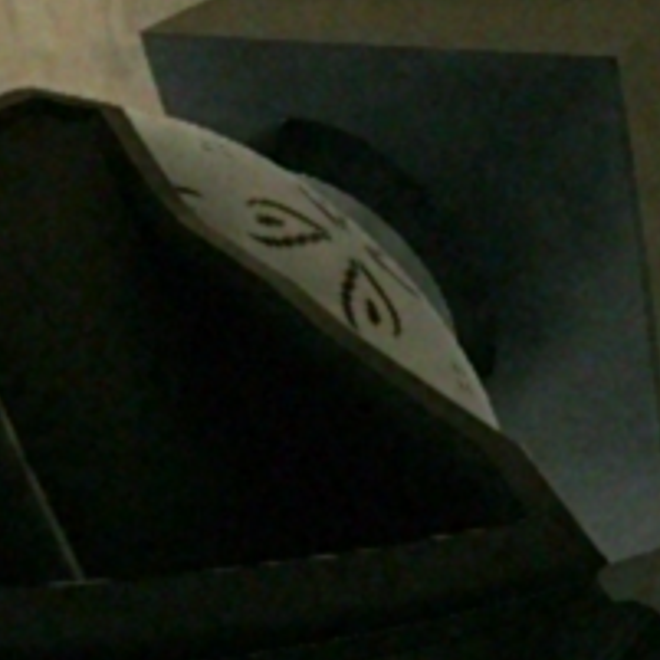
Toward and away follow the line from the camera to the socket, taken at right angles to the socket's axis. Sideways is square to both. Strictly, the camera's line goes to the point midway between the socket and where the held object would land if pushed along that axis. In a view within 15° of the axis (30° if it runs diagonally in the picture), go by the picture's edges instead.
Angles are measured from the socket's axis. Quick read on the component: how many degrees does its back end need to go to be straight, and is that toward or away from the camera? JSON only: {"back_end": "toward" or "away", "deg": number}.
{"back_end": "away", "deg": 3}
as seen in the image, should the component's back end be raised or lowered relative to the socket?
it should be raised.
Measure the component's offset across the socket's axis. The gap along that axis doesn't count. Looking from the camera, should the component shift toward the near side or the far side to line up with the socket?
Far side
